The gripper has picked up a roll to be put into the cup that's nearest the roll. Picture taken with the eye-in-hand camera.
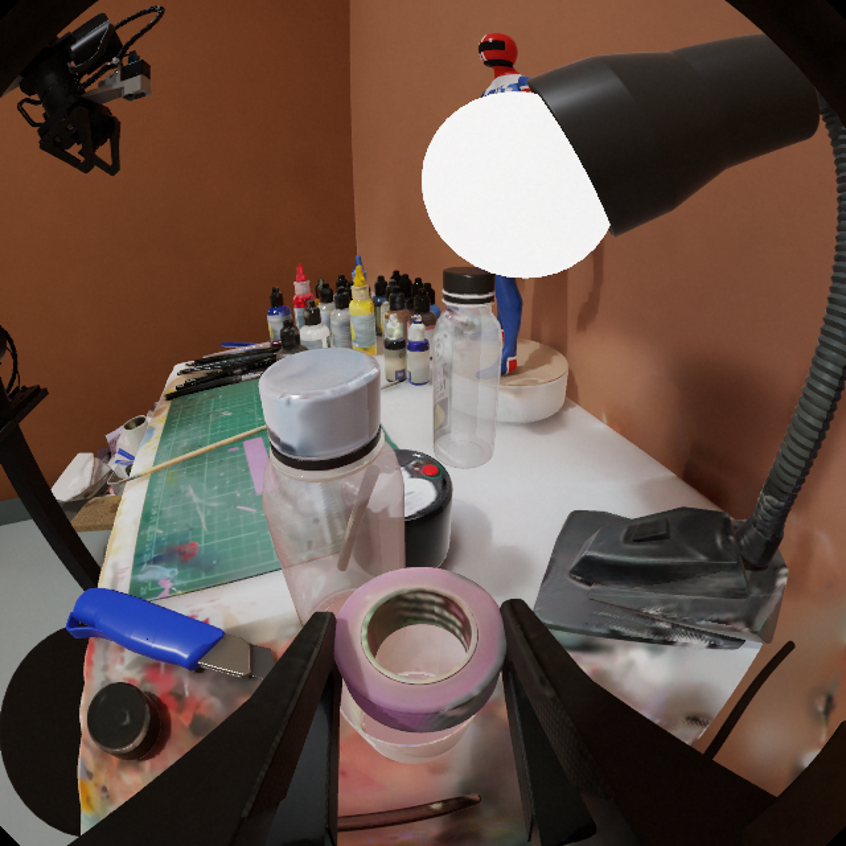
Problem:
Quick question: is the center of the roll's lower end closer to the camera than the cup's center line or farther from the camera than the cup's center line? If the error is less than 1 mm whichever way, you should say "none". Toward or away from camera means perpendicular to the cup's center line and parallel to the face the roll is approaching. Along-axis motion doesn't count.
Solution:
closer
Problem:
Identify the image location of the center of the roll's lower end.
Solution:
[421, 661]
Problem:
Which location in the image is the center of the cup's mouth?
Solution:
[408, 674]
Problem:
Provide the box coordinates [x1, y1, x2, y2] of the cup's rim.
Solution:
[333, 613, 484, 743]
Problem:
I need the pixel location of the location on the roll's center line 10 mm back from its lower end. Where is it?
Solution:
[420, 645]
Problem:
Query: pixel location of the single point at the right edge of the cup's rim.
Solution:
[484, 666]
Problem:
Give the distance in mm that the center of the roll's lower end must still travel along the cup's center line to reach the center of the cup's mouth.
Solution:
32.4 mm
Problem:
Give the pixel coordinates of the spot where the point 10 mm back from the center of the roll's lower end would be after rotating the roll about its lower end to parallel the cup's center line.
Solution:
[420, 646]
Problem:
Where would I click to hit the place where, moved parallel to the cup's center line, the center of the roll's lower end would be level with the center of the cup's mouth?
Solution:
[423, 699]
